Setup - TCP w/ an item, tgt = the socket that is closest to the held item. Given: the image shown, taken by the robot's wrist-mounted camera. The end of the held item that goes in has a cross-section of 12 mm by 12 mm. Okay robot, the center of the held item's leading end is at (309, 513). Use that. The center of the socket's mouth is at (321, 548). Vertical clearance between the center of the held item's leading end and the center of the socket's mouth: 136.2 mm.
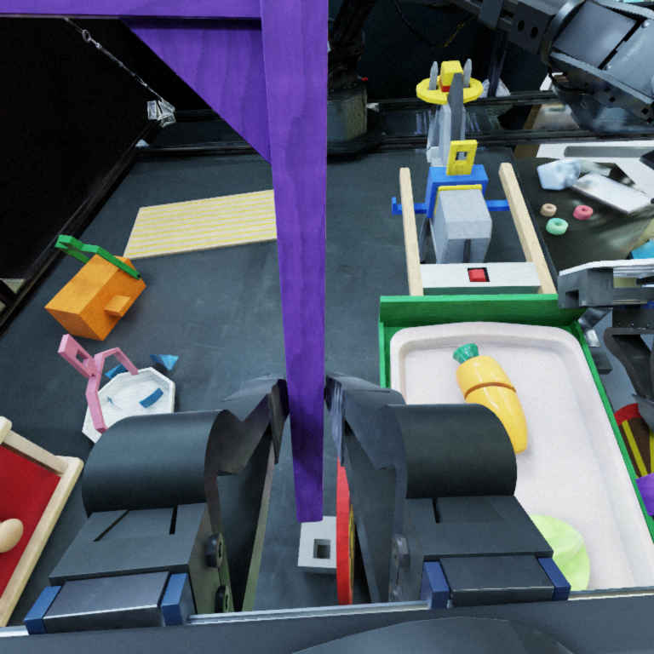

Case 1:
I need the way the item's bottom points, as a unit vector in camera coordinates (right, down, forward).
[-0.01, 0.80, 0.60]

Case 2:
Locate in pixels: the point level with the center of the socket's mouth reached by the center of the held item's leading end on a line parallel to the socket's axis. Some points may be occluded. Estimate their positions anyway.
(330, 556)

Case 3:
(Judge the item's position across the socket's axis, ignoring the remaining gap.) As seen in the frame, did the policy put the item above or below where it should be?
Below

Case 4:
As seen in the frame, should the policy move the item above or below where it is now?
Above

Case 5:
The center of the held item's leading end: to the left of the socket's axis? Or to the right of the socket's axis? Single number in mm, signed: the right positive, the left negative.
7

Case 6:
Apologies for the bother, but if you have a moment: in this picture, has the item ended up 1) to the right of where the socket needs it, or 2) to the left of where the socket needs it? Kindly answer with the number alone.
1

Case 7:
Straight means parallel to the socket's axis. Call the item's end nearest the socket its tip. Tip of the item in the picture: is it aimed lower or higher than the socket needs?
lower

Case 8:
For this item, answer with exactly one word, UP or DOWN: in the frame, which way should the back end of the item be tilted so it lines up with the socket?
DOWN

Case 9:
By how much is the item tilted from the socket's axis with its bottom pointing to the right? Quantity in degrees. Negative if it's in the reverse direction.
-5

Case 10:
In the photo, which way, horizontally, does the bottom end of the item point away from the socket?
Left
